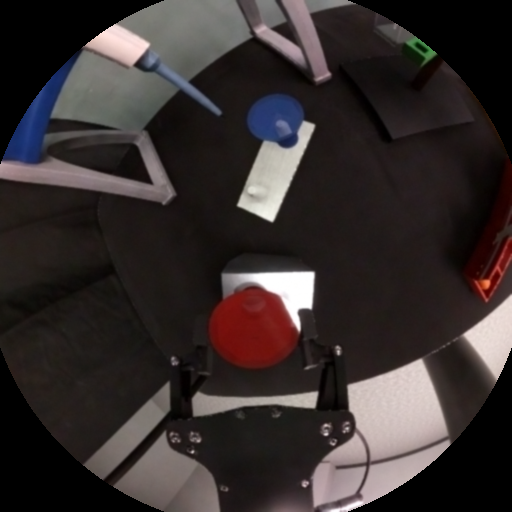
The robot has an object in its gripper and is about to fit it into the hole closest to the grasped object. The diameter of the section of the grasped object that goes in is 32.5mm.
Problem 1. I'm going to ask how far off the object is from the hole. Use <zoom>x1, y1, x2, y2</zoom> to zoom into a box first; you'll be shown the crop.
<zoom>210, 260, 320, 370</zoom>
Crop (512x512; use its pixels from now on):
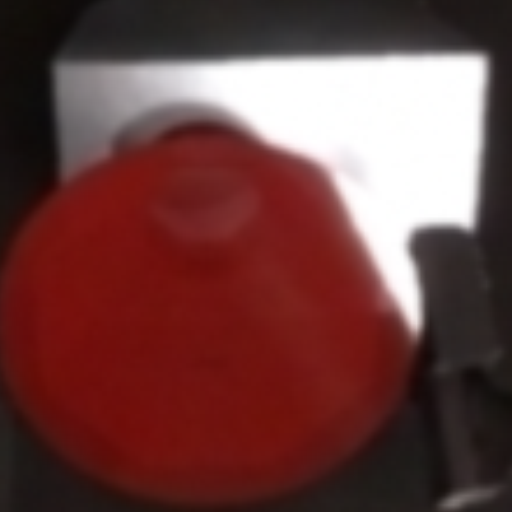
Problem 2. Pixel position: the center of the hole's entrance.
x=188, y=187
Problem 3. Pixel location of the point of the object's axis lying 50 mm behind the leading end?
x=206, y=305
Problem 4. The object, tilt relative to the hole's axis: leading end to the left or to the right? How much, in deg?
right, 0.5°
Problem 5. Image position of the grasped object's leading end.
x=203, y=189
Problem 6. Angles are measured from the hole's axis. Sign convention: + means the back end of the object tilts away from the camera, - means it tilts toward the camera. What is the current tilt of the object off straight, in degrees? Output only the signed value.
-4.6
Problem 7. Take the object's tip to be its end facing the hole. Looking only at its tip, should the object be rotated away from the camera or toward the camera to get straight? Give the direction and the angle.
Toward the camera, 4.6°
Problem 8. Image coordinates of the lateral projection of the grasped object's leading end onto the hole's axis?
x=188, y=190
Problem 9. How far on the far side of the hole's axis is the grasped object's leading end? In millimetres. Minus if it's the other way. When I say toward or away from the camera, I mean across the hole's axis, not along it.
-0.1
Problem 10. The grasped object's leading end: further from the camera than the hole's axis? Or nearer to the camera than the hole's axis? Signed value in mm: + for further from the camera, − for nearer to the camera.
-0.1
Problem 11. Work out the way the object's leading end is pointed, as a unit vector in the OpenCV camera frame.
[-0.02, -0.07, 1.00]
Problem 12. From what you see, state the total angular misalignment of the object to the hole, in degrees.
4.6°
